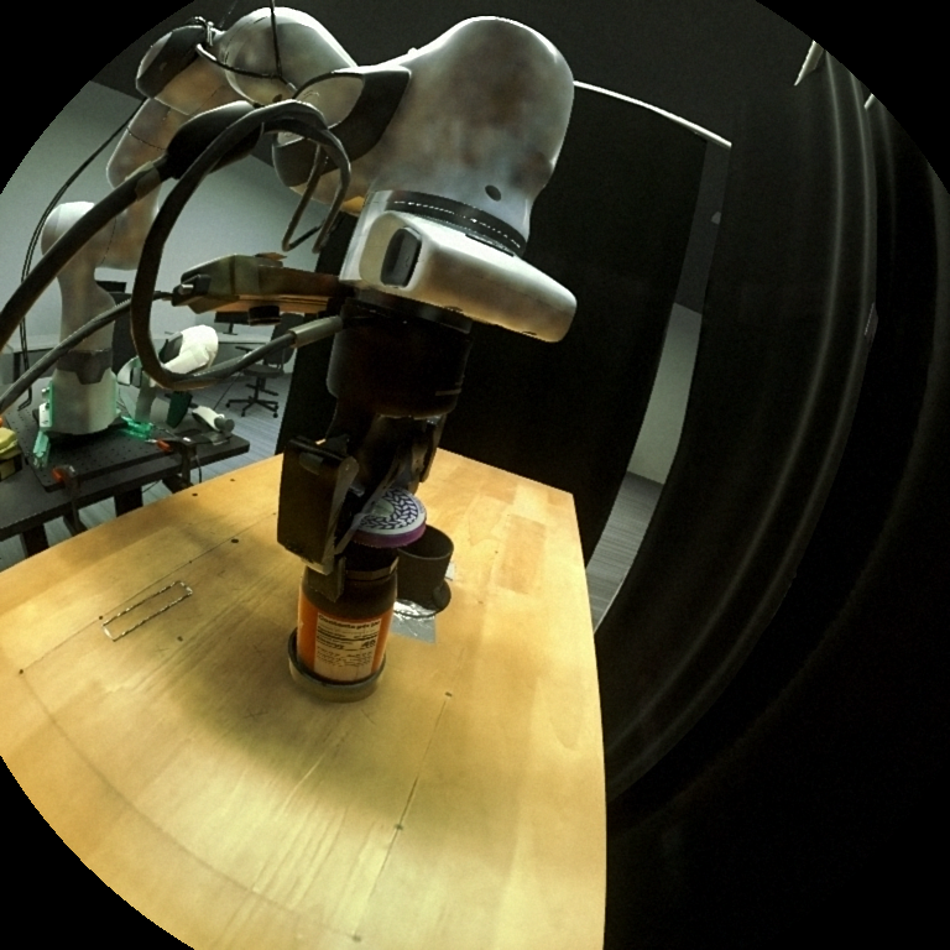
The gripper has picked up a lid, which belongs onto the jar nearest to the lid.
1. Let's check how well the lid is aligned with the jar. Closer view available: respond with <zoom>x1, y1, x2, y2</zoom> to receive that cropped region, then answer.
<zoom>260, 400, 470, 610</zoom>
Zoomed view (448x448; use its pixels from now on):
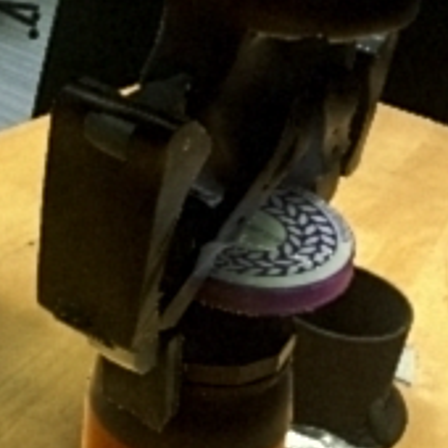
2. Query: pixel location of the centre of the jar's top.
(204, 309)
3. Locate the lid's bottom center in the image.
(243, 244)
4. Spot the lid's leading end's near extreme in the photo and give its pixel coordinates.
(233, 312)
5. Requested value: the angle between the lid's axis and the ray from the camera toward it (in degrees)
57 degrees
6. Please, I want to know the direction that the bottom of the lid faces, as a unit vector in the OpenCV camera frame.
[-0.30, 0.87, 0.39]
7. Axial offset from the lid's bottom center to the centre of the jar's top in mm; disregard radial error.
28.6 mm
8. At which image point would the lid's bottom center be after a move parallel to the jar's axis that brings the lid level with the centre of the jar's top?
(228, 324)
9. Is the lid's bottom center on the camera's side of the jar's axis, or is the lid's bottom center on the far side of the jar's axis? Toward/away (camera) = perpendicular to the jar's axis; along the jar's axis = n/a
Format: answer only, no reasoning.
camera's side
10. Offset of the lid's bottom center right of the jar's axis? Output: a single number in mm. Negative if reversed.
8.3
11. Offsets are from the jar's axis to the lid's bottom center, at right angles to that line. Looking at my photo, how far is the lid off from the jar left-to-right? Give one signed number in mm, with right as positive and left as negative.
+8.3 mm
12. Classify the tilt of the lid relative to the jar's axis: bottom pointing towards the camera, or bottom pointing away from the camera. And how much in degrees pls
away, 6 degrees
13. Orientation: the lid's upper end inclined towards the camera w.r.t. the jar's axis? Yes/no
yes
